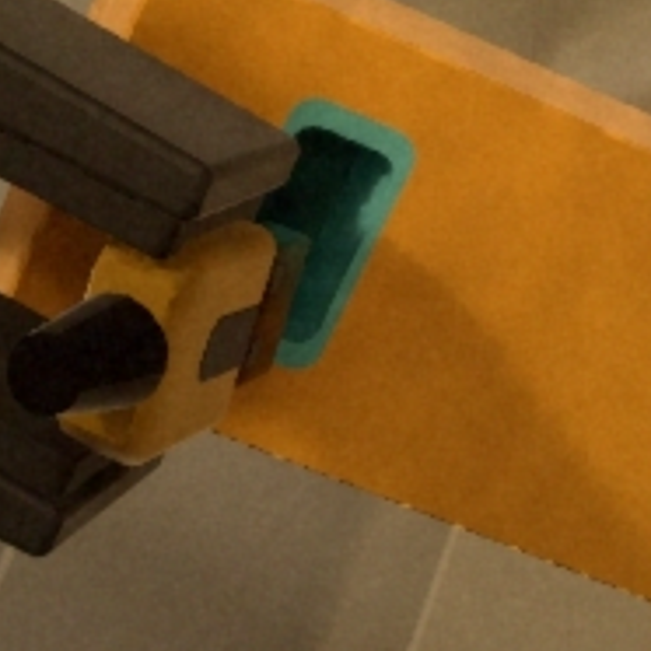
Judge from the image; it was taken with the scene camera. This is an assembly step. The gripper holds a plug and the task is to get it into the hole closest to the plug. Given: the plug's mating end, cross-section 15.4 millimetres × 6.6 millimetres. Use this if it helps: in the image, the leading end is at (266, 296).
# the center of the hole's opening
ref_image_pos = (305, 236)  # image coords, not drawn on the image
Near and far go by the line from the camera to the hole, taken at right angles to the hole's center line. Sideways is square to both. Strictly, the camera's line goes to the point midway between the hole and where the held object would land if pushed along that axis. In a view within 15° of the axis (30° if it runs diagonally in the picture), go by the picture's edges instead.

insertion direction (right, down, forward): [-0.10, -0.21, 0.97]
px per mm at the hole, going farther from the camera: 11.3
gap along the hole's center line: 3.1 mm
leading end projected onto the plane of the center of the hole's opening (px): (262, 283)
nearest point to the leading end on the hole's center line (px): (311, 247)
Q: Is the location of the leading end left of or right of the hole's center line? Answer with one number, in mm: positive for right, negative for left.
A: -4.9
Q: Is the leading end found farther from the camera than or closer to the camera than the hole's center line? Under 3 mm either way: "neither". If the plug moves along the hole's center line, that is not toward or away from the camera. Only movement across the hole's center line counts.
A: neither
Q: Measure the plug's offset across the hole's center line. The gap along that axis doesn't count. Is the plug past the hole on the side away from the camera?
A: Yes
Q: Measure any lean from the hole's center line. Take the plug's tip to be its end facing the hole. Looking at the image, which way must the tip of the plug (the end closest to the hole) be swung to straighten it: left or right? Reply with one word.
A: left
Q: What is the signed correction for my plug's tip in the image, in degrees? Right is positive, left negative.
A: -21°
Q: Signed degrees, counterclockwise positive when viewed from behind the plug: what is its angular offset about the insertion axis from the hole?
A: +8
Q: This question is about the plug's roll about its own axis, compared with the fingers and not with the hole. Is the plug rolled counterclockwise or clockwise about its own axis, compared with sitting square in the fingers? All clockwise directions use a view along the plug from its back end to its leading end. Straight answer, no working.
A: counterclockwise
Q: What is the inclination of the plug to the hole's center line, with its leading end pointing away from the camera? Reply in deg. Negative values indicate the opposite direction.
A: 23
